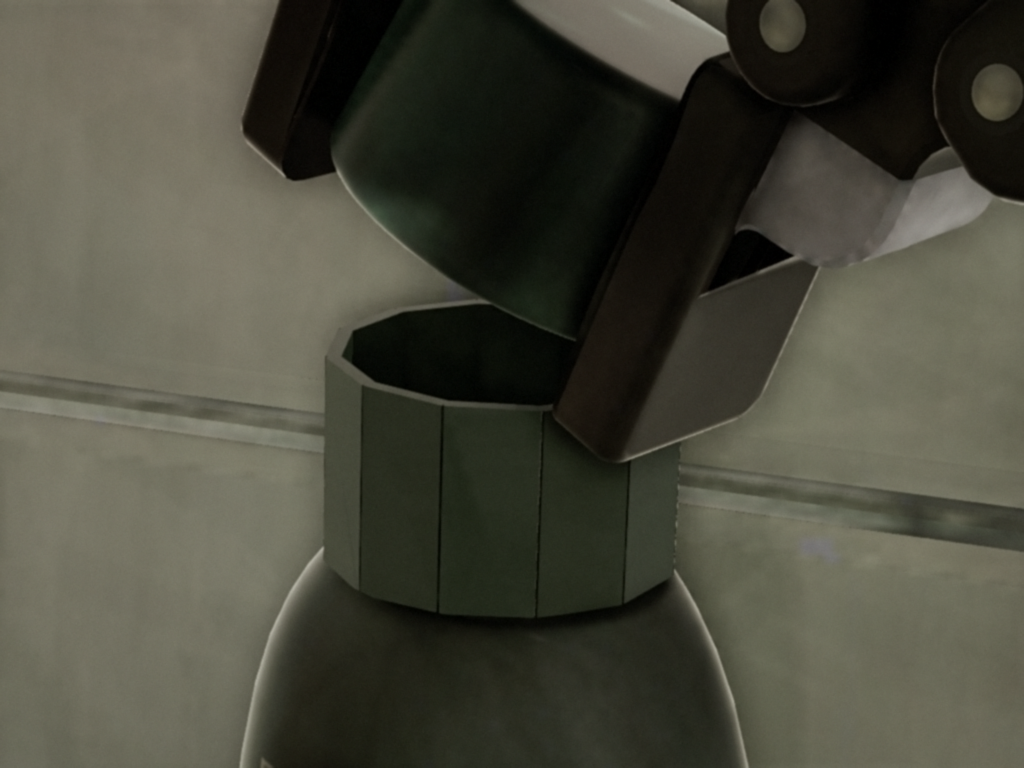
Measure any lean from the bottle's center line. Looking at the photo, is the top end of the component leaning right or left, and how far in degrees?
Right, 27°
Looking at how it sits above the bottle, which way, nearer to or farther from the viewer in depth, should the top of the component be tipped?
Away from the viewer
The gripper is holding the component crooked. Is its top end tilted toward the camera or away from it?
toward
